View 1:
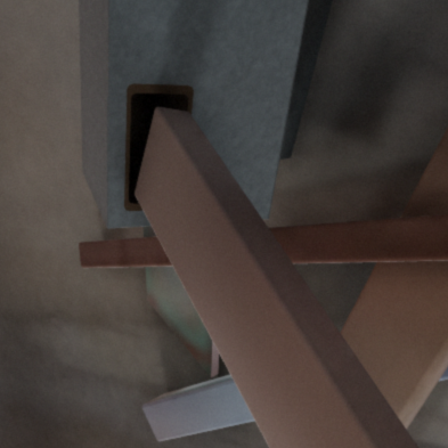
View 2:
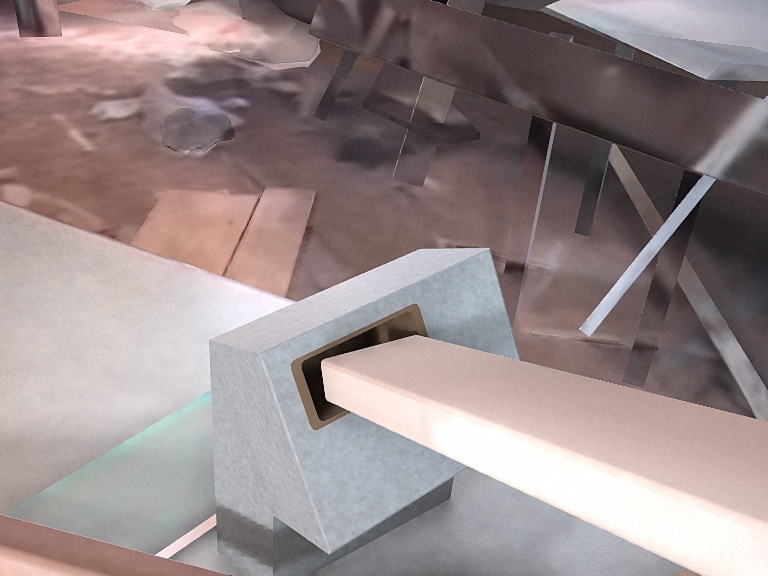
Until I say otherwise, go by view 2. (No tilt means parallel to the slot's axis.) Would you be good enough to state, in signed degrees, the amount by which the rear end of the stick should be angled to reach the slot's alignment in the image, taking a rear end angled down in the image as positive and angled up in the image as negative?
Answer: -3°
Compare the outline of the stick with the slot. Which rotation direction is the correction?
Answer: Counterclockwise
